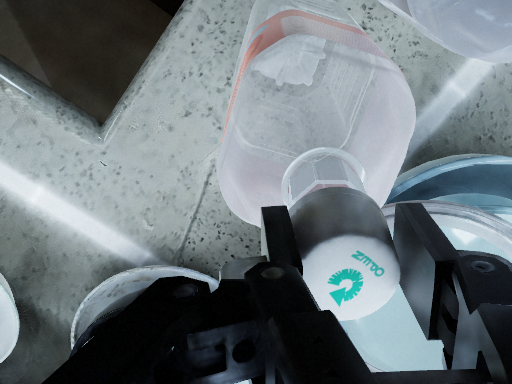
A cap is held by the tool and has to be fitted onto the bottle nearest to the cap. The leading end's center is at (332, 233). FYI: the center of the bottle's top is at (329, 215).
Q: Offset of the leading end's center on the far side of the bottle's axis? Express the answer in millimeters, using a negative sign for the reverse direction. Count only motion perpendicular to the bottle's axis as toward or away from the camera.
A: -4.4

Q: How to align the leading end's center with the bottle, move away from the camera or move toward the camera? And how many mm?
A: Away, 4.4 mm

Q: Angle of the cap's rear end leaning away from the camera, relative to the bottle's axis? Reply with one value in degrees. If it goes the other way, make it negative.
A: 5
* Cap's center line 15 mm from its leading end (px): (340, 262)
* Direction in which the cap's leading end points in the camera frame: [-0.04, -0.48, 0.87]
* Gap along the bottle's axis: 20.4 mm
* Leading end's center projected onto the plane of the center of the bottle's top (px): (326, 204)
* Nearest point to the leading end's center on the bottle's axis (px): (336, 245)
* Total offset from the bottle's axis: 4.4 mm
